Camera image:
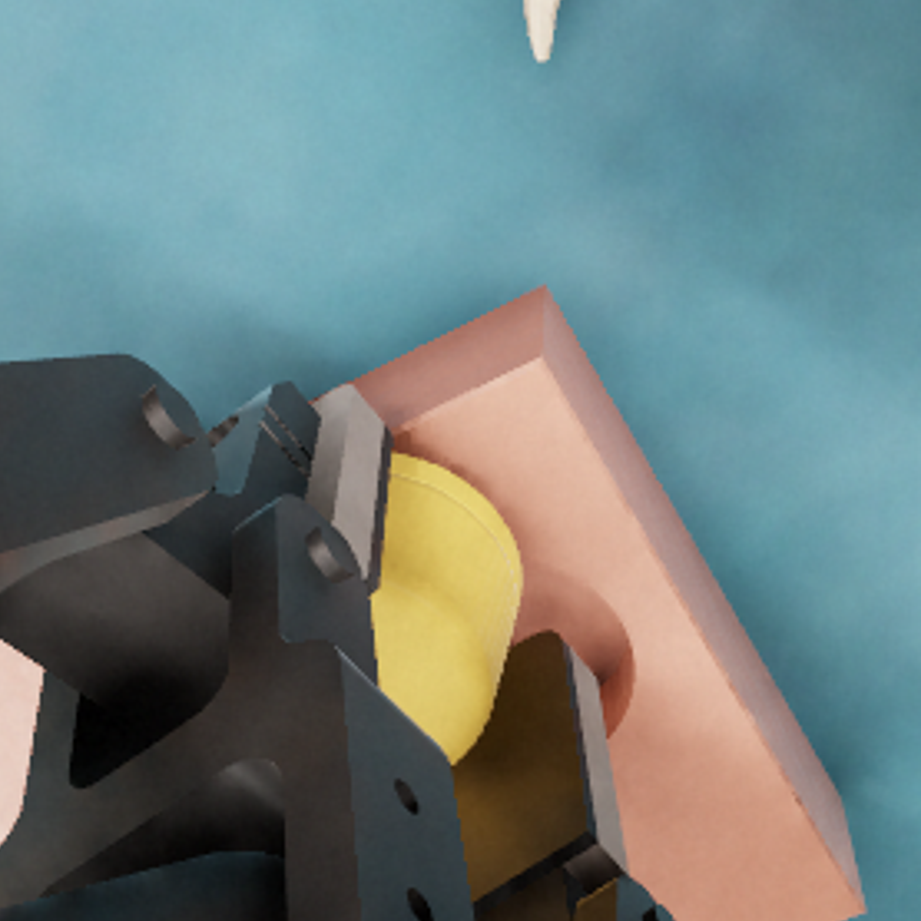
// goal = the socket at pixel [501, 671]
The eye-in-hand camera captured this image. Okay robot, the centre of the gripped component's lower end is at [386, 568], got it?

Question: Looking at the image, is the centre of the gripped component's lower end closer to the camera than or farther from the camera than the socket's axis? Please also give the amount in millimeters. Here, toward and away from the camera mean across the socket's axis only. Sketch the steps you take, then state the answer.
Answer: Leading end at [386, 568], socket at [501, 671]
Gap along the axis ≈ 7.1 mm
Pushed straight in, it lands at [393, 536]
Its miss has a component of 118.7 px closer to the camera
Scale that way ≈ 7.27 px/mm
Offset = 118.7 / 7.27 = 16.3 mm
Final answer: 16.3 mm closer
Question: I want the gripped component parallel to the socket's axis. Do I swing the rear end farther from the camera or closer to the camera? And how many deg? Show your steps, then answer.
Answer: If it were straight, the gripped component would be seen about 31° from end-on
It's seen about 37° from end-on
Its rear end leans 37 - 31 = 6° farther from the camera, so its leading end points closer to the camera
Final answer: 6 degrees closer
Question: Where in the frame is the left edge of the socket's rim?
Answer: [370, 653]
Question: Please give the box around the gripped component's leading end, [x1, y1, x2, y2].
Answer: [254, 451, 521, 677]
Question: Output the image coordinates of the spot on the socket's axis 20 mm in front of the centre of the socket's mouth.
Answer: [493, 777]
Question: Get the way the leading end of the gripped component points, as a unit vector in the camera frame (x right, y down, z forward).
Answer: [0.17, -0.46, 0.87]
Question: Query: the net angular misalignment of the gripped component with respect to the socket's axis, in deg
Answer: 8
